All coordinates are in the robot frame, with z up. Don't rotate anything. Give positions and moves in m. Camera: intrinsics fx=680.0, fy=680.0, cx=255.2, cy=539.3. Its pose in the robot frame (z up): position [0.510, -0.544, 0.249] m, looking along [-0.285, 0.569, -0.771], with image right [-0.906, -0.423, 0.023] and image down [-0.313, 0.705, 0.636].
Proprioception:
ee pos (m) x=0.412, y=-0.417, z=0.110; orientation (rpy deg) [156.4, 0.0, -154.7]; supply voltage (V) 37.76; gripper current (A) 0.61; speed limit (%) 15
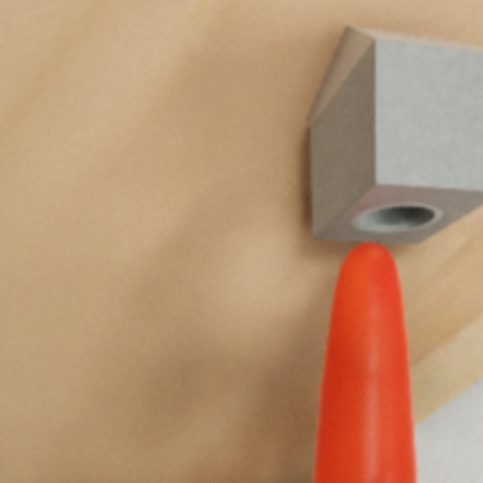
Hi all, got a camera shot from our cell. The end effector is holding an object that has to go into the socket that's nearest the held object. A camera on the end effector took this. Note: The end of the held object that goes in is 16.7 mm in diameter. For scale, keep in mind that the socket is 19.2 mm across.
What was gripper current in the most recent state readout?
0.61 A
